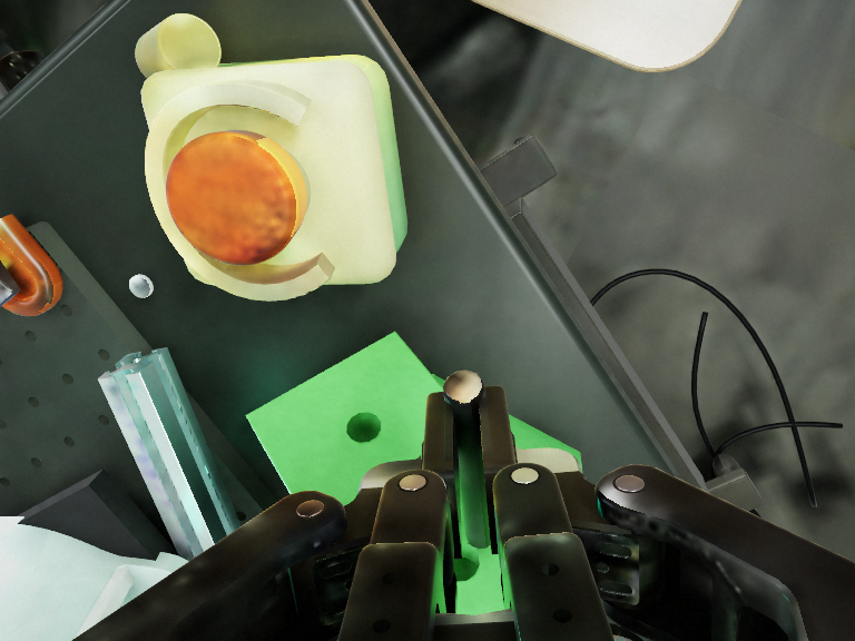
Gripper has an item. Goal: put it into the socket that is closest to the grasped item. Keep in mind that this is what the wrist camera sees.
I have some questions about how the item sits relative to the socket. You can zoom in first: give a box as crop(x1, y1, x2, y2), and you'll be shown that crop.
crop(420, 470, 560, 610)
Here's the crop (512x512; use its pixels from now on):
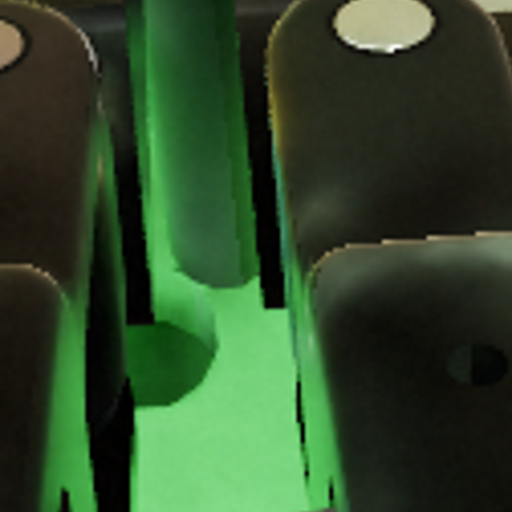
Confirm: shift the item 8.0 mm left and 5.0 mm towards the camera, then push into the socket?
Yes. It's already straight, so go ahead.
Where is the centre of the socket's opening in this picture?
[143, 334]
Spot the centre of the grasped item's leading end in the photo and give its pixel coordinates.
[222, 244]
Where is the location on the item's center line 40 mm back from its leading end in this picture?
[197, 42]
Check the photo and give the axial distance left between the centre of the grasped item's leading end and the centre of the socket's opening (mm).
5.6 mm
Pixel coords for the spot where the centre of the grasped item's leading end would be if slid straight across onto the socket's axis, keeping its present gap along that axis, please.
[139, 310]
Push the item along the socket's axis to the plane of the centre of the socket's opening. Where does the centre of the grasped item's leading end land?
[224, 269]
